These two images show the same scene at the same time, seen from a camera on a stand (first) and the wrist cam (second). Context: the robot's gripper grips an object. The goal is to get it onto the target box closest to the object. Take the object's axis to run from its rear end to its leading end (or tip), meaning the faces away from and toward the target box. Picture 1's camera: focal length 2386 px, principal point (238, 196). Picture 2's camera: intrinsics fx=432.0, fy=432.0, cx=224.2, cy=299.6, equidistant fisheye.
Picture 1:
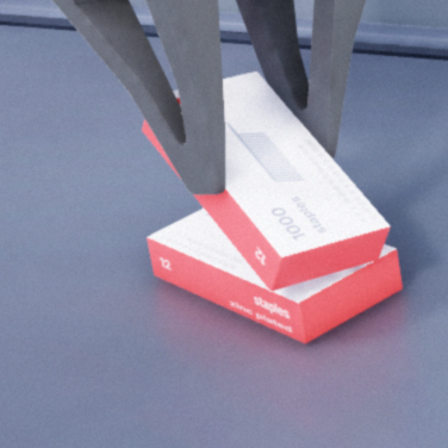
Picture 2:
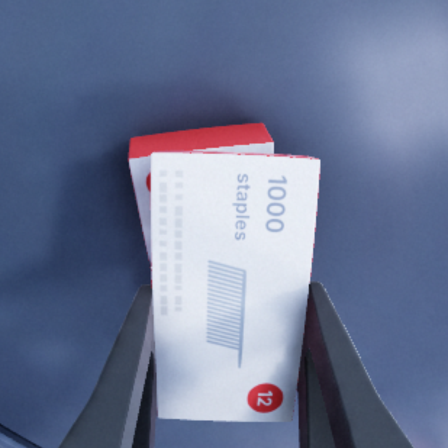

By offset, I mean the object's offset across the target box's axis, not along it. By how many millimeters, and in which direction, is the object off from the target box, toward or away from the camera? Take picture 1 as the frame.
4 mm toward the camera
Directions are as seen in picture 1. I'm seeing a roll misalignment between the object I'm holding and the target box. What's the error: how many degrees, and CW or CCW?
6° CW
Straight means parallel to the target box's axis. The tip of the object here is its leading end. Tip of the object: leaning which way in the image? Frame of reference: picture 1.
Left
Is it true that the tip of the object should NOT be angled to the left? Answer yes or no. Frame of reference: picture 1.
yes
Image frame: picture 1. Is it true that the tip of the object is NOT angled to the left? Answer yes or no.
no
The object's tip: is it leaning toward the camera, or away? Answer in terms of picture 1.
away
